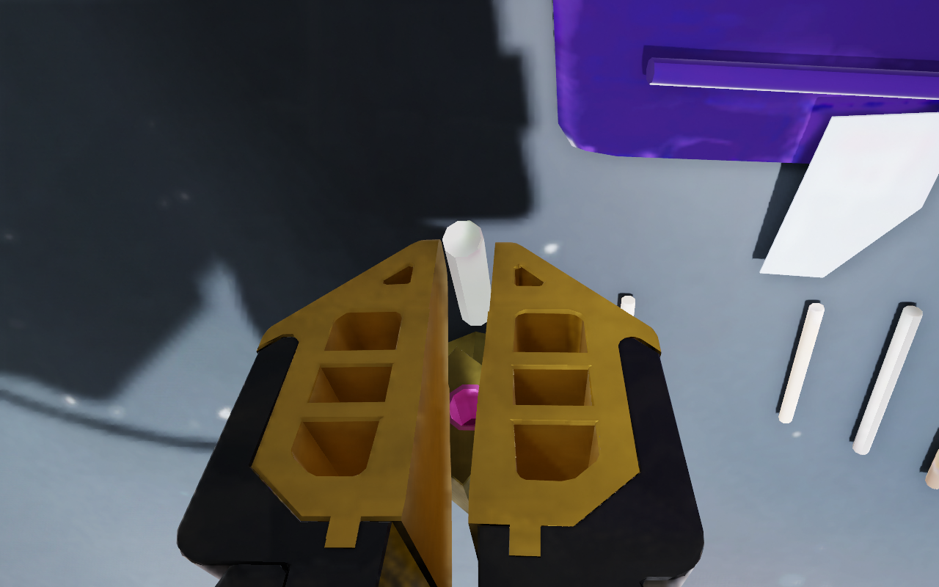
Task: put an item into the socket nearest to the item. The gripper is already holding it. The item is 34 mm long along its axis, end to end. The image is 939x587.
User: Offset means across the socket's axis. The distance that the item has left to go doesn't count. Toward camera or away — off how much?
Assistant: 10 mm away from the camera.

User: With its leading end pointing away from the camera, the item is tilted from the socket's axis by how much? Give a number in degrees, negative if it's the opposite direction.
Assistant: +7

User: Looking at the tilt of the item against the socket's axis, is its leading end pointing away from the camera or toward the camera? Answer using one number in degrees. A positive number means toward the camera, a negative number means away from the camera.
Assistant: -7
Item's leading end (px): (476, 310)
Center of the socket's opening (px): (468, 407)
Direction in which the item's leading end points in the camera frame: [0.08, 0.37, 0.93]
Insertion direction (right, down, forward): [0.09, 0.47, 0.88]
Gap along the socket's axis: 27 mm
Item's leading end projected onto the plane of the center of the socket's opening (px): (486, 363)
